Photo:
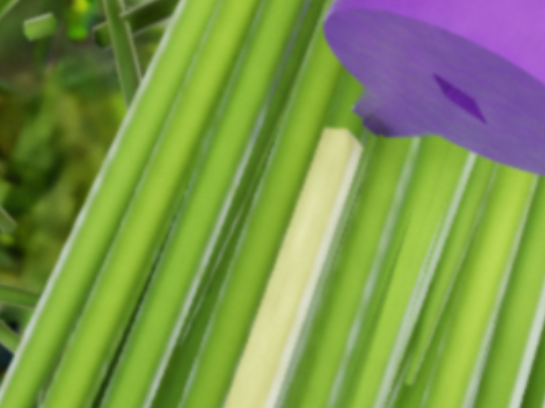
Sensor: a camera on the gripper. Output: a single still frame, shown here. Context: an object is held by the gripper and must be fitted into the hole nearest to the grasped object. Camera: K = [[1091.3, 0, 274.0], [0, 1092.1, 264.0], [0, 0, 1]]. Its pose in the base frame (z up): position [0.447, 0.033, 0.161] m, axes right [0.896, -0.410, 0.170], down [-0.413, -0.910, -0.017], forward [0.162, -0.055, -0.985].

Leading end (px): [347, 129]
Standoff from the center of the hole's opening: 5.1 mm
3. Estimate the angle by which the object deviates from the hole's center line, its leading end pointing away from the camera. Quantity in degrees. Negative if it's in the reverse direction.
2
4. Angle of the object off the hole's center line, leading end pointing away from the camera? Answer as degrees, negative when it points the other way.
2
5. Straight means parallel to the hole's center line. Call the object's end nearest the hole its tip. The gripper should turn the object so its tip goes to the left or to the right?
So the tip goes to the right.
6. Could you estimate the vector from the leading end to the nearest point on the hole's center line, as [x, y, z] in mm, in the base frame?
[3.3, -4.6, 6.5]
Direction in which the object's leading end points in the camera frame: [0.36, -0.92, 0.13]
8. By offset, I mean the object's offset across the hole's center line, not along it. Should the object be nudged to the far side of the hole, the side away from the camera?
No
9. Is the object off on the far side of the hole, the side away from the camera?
Yes
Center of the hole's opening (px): [460, 98]
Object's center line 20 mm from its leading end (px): [260, 354]
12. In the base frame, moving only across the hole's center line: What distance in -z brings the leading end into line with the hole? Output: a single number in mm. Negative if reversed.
-6.5
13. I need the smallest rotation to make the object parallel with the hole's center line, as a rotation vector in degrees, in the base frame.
[2, -2, -8]
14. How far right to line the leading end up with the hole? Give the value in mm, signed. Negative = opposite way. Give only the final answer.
6.8
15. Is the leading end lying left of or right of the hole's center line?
Left
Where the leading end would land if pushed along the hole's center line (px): [376, 76]
